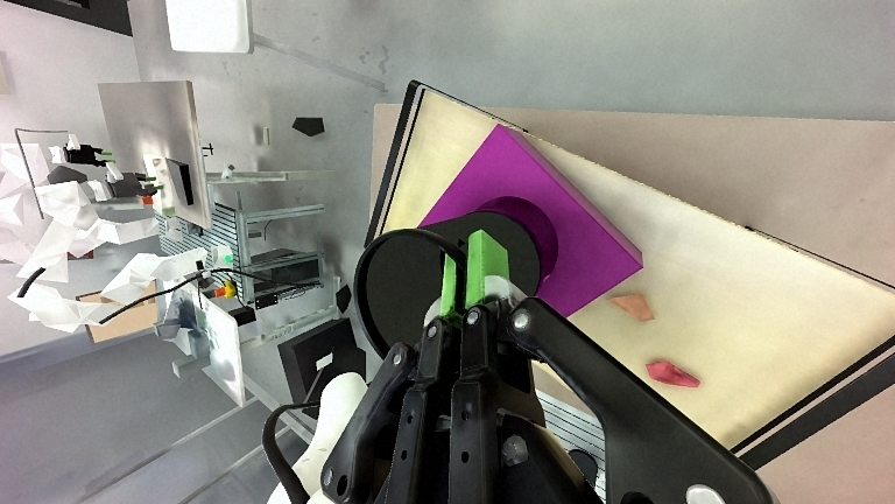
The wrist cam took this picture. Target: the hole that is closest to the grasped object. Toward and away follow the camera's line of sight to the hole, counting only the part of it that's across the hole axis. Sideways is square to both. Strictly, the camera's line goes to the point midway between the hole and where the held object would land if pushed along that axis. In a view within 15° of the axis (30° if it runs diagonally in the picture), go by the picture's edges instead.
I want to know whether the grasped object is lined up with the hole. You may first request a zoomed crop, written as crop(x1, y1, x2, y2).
crop(350, 130, 580, 360)
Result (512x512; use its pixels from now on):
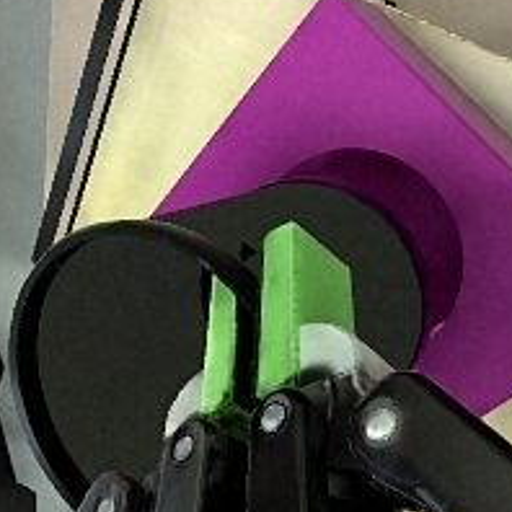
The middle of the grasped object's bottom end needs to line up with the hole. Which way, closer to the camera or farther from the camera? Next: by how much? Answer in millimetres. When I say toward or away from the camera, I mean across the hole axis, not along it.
Closer, 5.1 mm
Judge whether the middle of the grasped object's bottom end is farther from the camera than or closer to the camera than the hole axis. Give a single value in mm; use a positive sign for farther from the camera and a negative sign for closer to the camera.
+5.1
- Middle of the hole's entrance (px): [349, 259]
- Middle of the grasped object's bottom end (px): [312, 295]
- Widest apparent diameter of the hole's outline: 220 px
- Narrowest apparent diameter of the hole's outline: 205 px
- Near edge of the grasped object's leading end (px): [416, 238]
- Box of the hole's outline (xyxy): [253, 148, 463, 363]
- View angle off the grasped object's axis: 27 degrees
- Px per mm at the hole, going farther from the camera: 2.5
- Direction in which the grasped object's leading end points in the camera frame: [0.51, -0.21, 0.83]
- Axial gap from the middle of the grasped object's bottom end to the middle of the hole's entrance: 29.8 mm
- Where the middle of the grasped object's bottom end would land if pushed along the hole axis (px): [344, 276]
